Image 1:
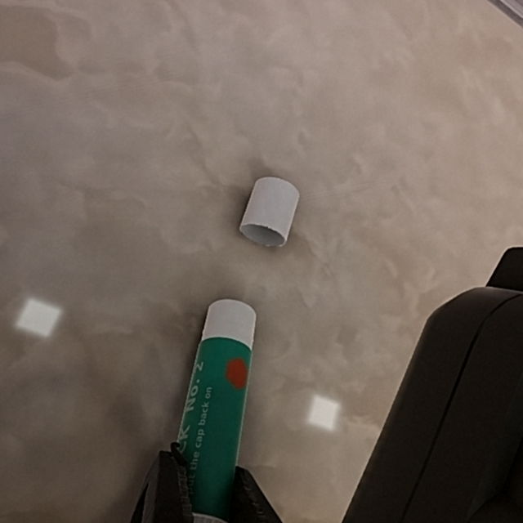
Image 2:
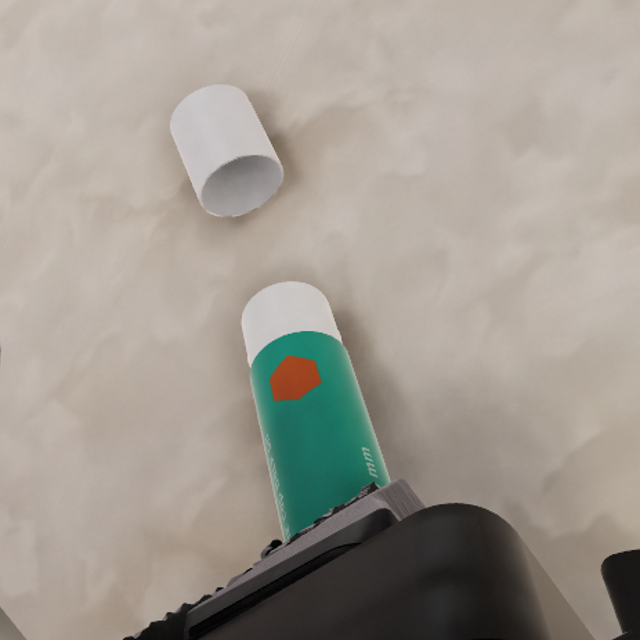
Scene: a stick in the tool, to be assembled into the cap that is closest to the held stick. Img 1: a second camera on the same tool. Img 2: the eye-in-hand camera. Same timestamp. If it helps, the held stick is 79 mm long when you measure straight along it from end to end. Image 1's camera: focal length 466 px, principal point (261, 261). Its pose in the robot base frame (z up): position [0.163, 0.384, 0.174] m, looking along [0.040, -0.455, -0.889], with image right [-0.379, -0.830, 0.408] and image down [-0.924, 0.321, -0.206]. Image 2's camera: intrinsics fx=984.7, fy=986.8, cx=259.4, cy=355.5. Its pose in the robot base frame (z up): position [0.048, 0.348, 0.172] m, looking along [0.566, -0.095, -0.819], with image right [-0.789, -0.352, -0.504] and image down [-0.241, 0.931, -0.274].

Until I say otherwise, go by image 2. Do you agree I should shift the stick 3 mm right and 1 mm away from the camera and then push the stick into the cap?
Not yet. Tilt the stick's tail end 6 degrees right and 20 degrees away from the camera, pivoting on its leading end. Then make that move, and slide it straight in.
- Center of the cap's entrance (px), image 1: (262, 235)
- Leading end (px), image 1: (232, 312)
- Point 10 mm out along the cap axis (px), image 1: (255, 257)
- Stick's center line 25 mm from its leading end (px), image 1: (221, 374)
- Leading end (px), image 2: (285, 316)
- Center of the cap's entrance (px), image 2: (241, 186)
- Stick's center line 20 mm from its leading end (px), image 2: (304, 384)
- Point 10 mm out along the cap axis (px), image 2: (257, 220)
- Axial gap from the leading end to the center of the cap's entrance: 34 mm
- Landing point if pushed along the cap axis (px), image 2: (229, 189)
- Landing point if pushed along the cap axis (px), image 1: (258, 231)
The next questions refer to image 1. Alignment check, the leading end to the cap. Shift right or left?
Right
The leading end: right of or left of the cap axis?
Left
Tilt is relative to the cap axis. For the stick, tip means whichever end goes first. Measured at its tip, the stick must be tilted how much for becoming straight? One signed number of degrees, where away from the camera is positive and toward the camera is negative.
-20°
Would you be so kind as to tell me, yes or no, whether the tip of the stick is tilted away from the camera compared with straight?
Yes
